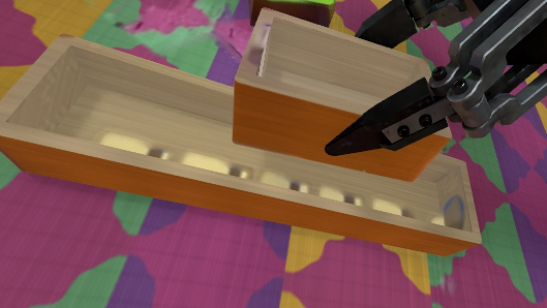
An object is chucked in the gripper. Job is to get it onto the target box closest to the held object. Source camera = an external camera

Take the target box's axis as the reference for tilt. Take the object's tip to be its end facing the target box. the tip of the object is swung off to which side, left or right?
right
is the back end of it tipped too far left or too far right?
left
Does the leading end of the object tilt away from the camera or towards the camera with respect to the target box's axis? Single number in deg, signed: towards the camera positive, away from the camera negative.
6
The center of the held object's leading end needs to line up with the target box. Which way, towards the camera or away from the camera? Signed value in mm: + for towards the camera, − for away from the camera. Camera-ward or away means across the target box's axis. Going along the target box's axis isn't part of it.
17
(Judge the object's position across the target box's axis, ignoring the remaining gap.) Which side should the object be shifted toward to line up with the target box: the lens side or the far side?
the lens side
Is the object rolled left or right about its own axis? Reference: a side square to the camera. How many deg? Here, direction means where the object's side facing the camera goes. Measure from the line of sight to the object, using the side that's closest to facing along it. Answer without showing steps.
13° right
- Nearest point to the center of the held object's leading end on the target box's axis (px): (306, 130)
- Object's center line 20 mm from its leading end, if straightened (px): (342, 99)
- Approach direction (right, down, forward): [-0.35, 0.45, 0.82]
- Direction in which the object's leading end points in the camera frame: [-0.29, 0.57, 0.77]
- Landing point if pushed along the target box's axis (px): (319, 141)
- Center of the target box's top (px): (296, 150)
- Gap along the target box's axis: 23 mm
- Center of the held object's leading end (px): (330, 121)
